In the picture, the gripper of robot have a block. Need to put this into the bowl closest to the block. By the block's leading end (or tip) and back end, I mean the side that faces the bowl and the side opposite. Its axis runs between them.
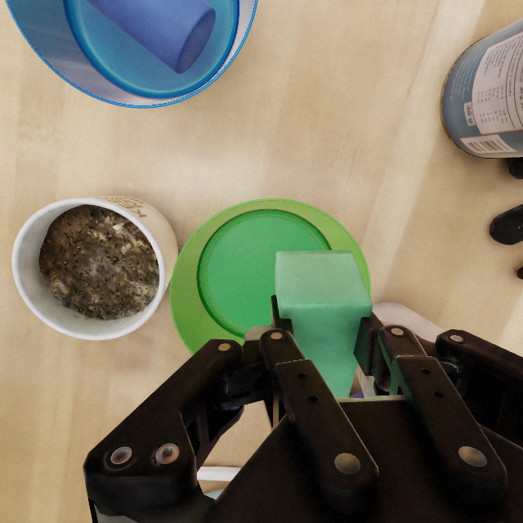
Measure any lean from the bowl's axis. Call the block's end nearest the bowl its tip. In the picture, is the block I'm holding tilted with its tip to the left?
No

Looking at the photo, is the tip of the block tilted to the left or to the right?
To the right.

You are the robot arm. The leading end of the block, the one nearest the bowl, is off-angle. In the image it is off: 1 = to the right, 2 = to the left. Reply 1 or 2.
1

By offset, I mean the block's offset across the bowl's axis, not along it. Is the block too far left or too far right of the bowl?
right

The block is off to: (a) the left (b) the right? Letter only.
b

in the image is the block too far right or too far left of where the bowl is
too far right

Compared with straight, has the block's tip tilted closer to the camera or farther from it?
Closer to the camera.
